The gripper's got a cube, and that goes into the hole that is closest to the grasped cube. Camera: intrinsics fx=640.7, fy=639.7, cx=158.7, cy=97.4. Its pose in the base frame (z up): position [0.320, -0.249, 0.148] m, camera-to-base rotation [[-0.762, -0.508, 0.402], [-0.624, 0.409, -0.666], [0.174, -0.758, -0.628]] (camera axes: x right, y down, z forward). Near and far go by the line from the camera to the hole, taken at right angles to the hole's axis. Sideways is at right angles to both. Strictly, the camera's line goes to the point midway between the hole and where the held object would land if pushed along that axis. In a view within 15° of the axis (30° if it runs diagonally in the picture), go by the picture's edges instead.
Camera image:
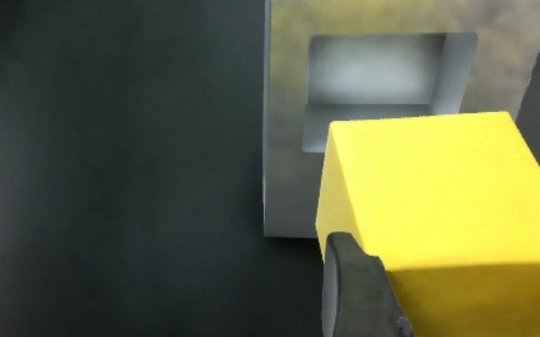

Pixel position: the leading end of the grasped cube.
(403, 171)

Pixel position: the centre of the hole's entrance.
(382, 97)

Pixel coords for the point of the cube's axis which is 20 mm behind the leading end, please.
(432, 251)

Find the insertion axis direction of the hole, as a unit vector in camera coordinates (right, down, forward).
[0.11, -0.62, 0.78]

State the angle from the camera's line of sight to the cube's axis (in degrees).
53

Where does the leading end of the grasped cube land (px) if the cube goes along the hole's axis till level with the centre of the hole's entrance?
(383, 97)

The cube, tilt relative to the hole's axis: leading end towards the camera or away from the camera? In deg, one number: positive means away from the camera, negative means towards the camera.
-7

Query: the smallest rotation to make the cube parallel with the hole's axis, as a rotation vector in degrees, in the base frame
[3, 2, -7]

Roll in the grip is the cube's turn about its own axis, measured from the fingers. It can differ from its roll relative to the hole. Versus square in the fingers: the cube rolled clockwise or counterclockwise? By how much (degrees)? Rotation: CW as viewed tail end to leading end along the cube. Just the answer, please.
1° counterclockwise

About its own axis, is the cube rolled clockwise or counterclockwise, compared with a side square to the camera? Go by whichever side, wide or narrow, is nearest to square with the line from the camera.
Clockwise

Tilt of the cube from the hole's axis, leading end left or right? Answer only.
Left

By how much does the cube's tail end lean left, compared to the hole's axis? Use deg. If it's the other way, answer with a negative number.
-4

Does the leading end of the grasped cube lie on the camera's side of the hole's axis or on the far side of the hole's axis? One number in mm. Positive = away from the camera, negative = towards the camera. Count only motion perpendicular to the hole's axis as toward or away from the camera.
0.0
